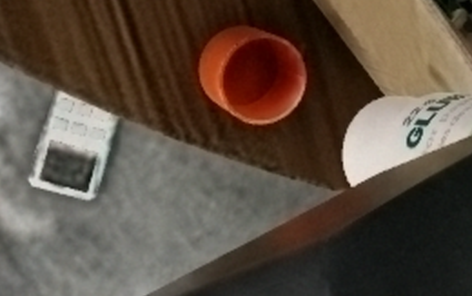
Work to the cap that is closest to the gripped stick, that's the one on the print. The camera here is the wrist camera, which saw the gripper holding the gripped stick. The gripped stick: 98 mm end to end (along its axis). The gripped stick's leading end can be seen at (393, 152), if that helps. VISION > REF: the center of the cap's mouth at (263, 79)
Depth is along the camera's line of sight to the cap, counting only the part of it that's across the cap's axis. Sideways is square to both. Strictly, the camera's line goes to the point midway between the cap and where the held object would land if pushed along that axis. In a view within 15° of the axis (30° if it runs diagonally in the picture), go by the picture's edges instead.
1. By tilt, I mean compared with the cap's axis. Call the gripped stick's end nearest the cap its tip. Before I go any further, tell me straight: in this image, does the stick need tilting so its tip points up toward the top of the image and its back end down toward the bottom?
Yes
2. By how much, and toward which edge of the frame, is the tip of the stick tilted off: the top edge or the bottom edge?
8° toward the bottom edge
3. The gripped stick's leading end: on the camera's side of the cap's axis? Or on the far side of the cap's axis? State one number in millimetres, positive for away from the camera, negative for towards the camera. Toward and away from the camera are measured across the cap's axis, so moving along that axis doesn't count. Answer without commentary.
-3.9
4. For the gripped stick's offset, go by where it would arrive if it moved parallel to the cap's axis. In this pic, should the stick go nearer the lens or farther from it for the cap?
Farther
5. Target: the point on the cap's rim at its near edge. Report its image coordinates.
(227, 61)
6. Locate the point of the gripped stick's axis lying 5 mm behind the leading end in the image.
(404, 154)
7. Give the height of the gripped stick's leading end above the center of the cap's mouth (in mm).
103.8 mm
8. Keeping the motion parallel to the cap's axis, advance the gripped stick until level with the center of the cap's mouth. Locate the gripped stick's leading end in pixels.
(249, 77)
